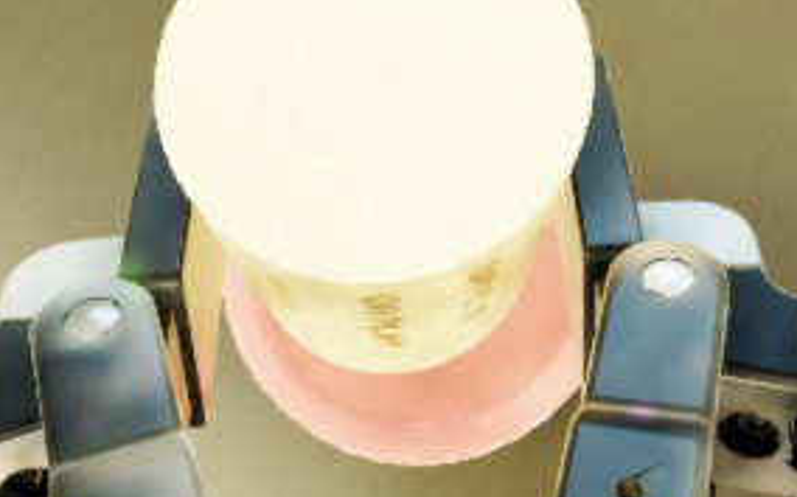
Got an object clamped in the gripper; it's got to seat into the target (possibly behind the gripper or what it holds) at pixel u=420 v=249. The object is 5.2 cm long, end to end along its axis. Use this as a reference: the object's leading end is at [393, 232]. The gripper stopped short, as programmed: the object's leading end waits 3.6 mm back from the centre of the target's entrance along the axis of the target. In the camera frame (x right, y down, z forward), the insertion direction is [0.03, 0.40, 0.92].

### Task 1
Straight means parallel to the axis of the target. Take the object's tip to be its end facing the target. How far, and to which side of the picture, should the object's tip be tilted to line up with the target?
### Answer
4° to the right
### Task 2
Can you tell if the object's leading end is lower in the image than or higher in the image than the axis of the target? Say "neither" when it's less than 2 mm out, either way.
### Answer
neither
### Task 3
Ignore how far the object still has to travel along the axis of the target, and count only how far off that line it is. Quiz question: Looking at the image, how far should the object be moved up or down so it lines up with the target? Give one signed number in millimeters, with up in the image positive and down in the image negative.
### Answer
-1.5 mm
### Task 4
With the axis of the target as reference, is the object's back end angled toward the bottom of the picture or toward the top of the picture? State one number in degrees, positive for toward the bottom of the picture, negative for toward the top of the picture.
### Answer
-7
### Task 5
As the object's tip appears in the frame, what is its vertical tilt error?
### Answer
Tip tilted down
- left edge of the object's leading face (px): [251, 230]
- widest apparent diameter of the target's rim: 346 px
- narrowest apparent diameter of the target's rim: 330 px
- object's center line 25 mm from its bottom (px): [385, 163]
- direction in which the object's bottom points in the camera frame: [-0.04, 0.51, 0.86]
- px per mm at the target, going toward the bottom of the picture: 7.5
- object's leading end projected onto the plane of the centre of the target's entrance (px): [396, 238]
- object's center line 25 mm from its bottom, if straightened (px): [370, 188]
